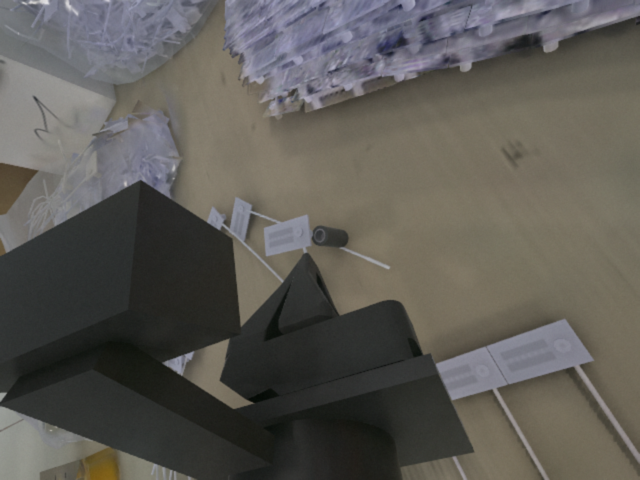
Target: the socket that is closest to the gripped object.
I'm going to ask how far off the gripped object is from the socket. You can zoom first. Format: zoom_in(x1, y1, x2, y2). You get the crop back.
zoom_in(250, 190, 350, 290)
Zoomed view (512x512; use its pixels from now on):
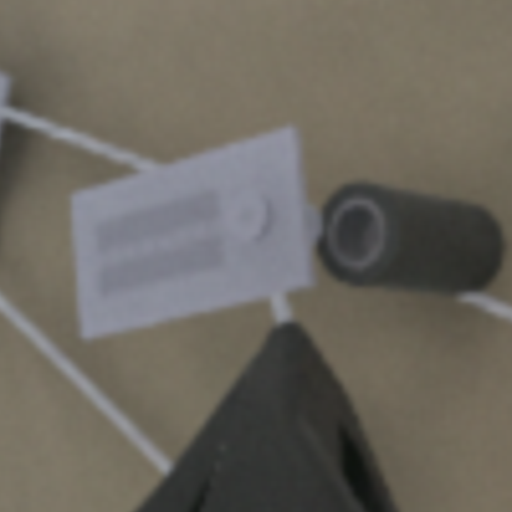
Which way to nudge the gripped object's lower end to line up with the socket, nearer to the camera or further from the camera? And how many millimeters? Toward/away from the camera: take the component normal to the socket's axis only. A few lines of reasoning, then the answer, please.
Leading end at [303, 227], socket at [356, 233]
Gap along the axis ≈ 11.5 mm
Pushed straight in, it lands at [353, 234]
Its miss has a component of 2.8 px further from the camera
Scale that way ≈ 5.96 px/mm
Offset = 2.8 / 5.96 = 0.5 mm
=> nearer, 0.5 mm
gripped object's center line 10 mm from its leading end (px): [255, 217]
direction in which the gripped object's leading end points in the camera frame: [0.57, 0.10, 0.82]
